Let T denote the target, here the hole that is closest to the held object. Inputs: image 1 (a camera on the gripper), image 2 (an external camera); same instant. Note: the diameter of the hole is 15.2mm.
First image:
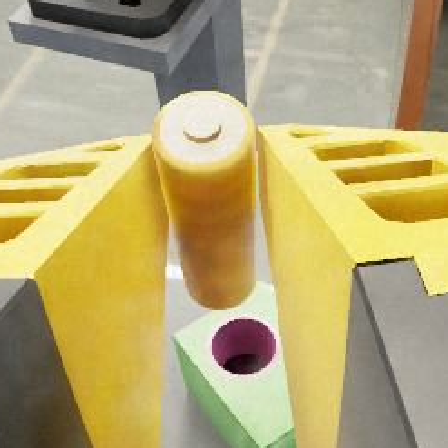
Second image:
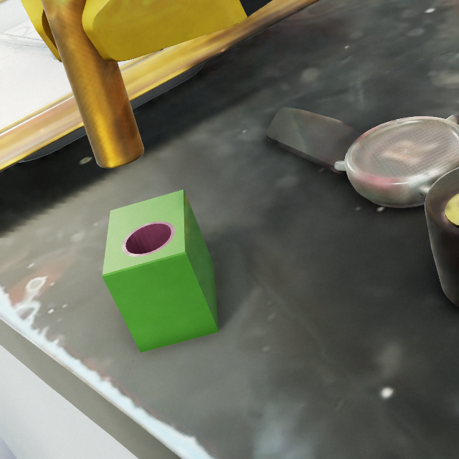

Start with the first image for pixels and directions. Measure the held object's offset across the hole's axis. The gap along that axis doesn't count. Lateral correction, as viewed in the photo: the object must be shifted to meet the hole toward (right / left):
Right
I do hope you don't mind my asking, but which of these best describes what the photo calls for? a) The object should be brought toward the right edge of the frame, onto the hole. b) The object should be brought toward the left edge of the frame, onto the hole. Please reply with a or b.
a
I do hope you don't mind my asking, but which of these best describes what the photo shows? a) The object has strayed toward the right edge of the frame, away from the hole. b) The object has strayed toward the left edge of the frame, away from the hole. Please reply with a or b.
b
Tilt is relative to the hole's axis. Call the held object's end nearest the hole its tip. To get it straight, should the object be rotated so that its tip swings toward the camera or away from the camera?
Toward the camera
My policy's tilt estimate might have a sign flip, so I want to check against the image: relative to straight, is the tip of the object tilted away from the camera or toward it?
The tip is tilted away from the camera.
